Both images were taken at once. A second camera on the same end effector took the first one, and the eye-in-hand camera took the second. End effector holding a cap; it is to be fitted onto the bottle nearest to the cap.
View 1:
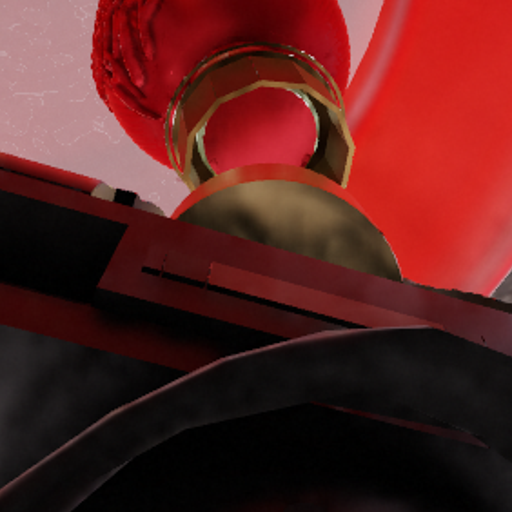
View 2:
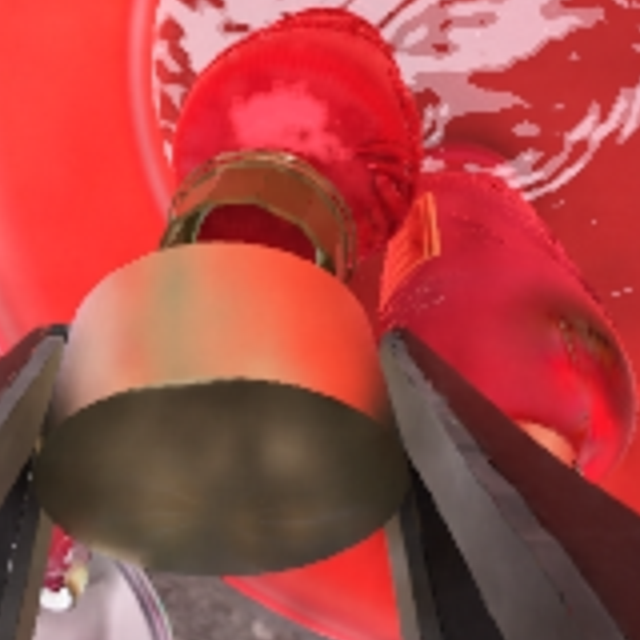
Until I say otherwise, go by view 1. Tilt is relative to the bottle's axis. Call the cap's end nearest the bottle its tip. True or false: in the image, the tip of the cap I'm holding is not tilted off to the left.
True
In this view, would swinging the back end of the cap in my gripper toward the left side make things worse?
Yes
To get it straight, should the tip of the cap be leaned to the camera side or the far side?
Lean it 19° to the camera side.
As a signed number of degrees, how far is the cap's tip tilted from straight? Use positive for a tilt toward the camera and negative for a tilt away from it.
-19°
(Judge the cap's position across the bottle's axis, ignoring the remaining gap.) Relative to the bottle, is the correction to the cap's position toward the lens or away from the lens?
Toward the lens
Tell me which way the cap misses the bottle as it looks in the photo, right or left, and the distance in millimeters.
Left, 9 millimeters
